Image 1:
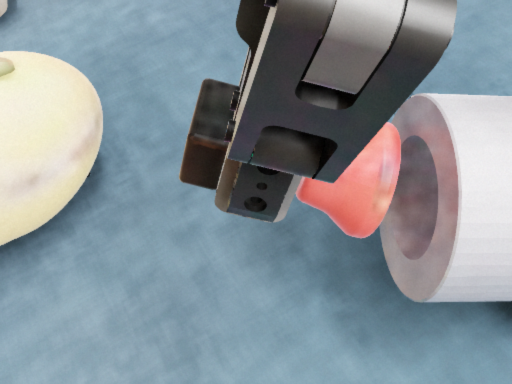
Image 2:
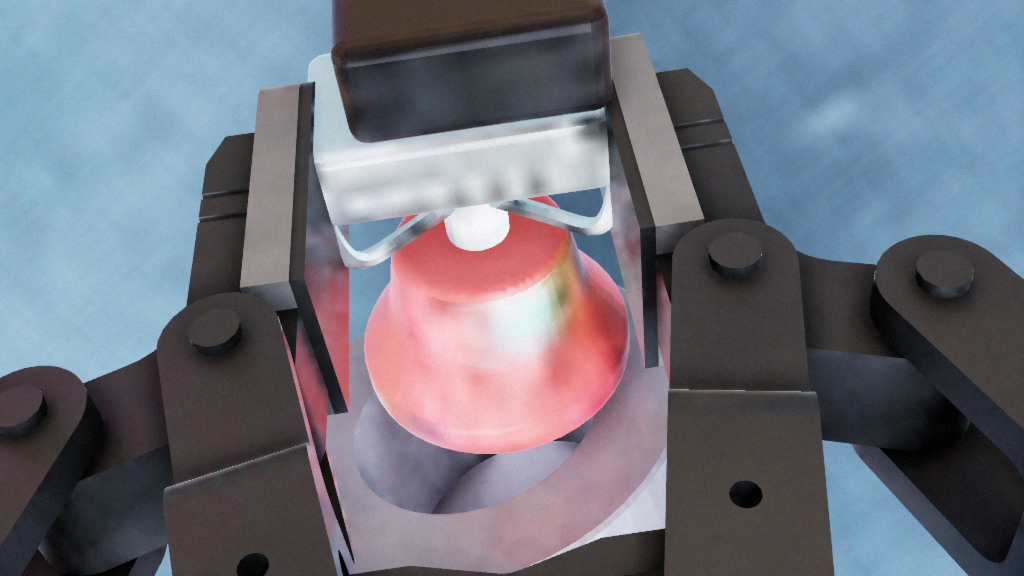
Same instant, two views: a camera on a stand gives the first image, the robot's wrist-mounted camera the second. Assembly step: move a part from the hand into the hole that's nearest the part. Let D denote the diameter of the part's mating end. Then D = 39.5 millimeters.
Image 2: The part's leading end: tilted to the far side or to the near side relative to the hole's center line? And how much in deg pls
Far side, 10°
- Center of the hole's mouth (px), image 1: (411, 197)
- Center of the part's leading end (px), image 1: (378, 181)
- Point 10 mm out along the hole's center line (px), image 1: (381, 197)
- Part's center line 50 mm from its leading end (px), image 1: (233, 145)
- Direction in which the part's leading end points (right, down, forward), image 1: [0.97, 0.23, 0.11]
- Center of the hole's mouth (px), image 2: (474, 410)
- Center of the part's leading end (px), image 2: (499, 353)
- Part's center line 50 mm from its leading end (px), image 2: (454, 88)
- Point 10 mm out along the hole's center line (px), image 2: (453, 365)
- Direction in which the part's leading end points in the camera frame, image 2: [0.10, 0.69, 0.72]
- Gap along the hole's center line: 9.4 mm
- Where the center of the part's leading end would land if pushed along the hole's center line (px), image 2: (517, 395)
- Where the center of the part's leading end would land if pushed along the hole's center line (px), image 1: (405, 182)
